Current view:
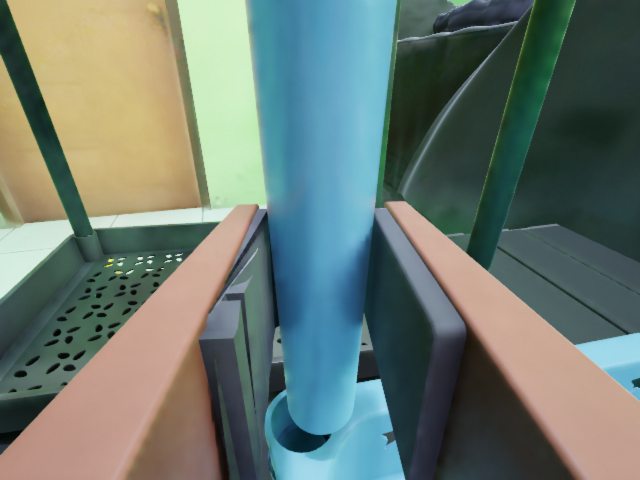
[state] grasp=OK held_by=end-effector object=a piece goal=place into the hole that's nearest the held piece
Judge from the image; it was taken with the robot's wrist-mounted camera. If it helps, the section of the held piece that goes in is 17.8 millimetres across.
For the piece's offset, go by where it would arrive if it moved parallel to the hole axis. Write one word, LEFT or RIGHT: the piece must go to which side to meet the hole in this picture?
LEFT
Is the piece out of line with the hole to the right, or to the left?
right
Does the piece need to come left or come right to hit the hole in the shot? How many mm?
Left, 5.1 mm
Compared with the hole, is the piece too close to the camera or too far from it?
Too close
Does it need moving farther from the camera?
Yes.
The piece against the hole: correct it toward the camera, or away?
away
